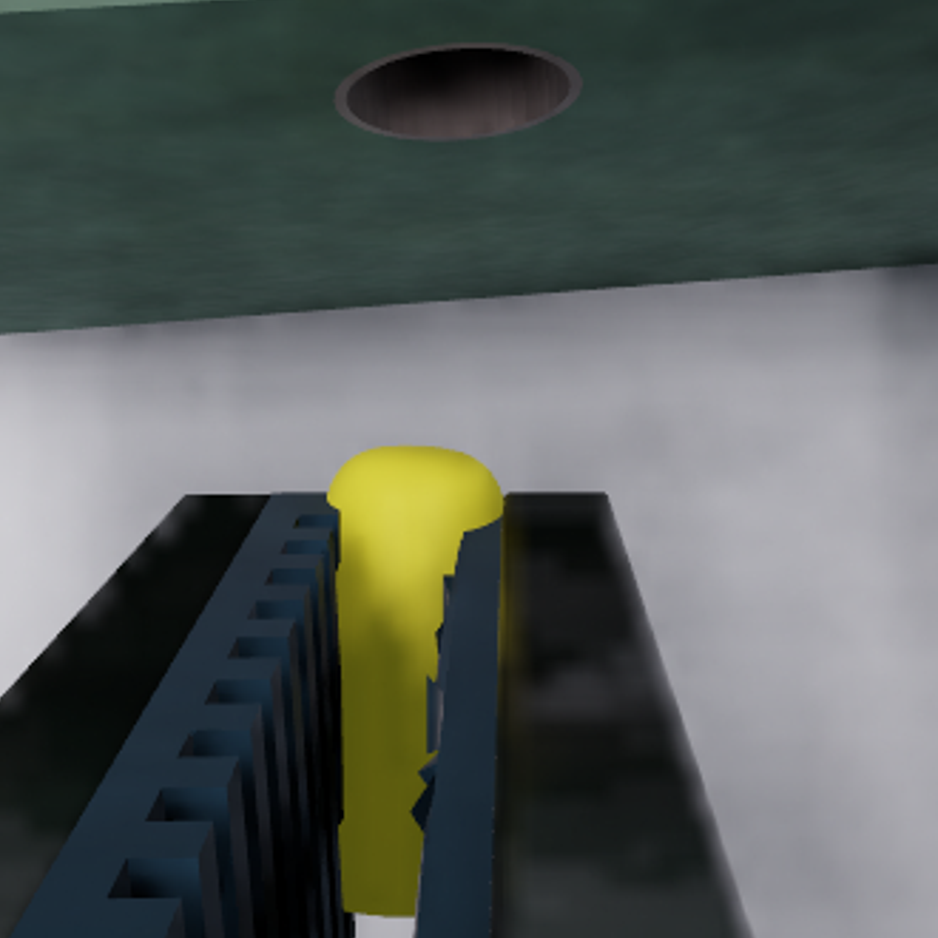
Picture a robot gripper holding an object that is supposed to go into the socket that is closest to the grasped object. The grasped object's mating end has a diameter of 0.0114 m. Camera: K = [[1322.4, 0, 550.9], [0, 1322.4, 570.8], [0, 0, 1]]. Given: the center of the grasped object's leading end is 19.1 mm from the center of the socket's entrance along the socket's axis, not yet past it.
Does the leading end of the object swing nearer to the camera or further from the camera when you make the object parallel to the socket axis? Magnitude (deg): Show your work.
If it were straight, the object would be seen about 83° from end-on
It's seen about 95° from end-on
Its tail end leans 95 - 83 = 12° further from the camera, so its leading end points nearer to the camera
Answer: further, 12°
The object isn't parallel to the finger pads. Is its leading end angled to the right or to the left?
right
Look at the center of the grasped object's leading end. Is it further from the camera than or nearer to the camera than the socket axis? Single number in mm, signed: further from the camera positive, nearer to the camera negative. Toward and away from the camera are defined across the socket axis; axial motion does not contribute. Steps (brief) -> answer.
Leading end at (418, 447), socket at (458, 96)
Gap along the axis ≈ 19.1 mm
Pushed straight in, it lands at (386, 97)
Its miss has a component of 3.6 px nearer to the camera
Scale that way ≈ 7.15 px/mm
Offset = 3.6 / 7.15 = 0.5 mm
Answer: -0.5
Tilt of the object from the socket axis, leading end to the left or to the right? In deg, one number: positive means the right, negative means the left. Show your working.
Leading end at (418, 447)
20 mm back along its center line: (404, 800)
If it were straight, that would be at (451, 818)
The difference has a component of 48.4 px to the left
At about 18.28 px/mm, that's 48.4 / 18.28 = 2.6 mm
Its tail end leans asin(2.6 / 20) = 7° that way, so its leading end points to the right
Answer: 7
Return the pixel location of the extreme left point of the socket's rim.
(346, 103)
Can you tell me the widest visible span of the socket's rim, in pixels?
224 px
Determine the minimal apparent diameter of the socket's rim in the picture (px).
87 px
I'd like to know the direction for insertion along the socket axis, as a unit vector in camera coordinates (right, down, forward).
[-0.09, -1.00, 0.02]
